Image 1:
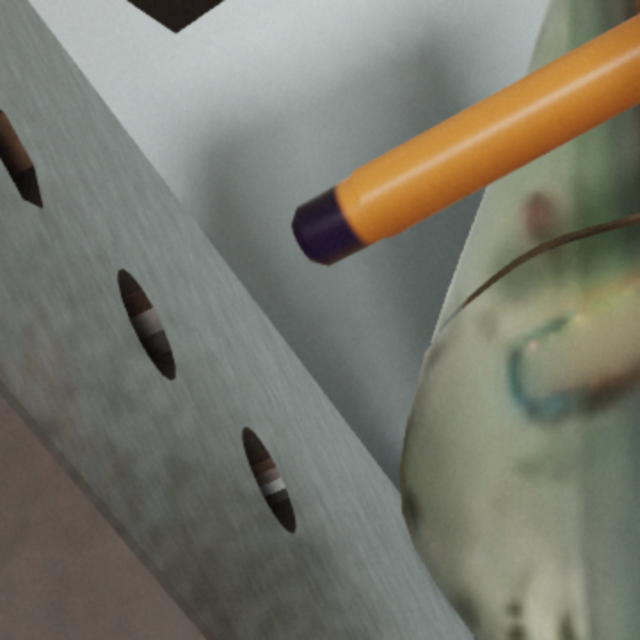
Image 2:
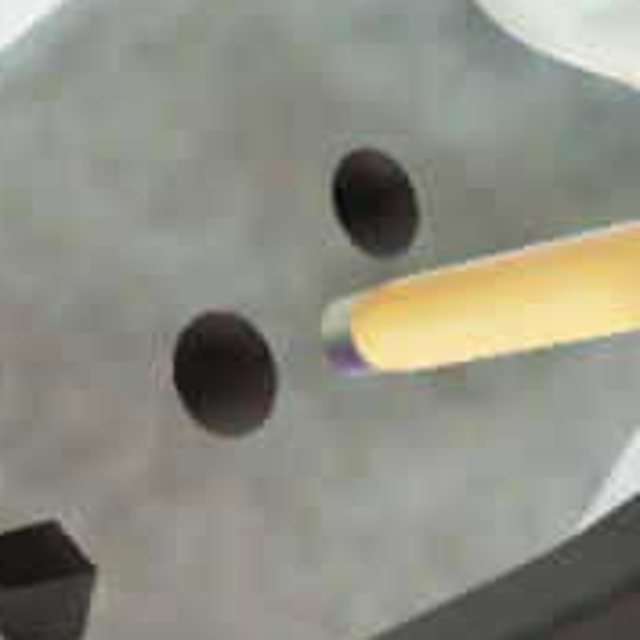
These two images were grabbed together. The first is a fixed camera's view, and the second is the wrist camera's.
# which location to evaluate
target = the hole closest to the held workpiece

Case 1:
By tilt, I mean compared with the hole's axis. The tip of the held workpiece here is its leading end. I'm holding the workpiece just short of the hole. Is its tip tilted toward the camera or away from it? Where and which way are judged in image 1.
Away from the camera.
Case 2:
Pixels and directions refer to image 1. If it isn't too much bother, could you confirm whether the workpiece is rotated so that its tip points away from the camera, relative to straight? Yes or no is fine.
Yes
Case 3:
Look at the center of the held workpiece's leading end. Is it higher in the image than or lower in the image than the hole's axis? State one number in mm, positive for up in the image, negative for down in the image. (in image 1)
1
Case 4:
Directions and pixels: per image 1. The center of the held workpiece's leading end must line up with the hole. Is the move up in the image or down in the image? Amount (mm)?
down, 1 mm
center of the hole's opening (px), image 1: (146, 324)
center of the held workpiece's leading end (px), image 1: (303, 241)
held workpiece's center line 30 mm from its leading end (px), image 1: (572, 94)
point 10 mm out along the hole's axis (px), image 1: (237, 281)
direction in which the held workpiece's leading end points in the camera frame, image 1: [-0.83, 0.45, 0.33]
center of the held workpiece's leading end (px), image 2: (342, 337)
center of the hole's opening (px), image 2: (226, 373)
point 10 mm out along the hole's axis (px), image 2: (293, 352)
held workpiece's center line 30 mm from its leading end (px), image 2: (590, 284)
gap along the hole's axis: 18 mm
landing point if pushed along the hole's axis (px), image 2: (220, 377)
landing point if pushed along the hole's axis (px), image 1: (142, 318)
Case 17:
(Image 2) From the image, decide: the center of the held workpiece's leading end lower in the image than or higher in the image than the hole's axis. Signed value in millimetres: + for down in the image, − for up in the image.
0
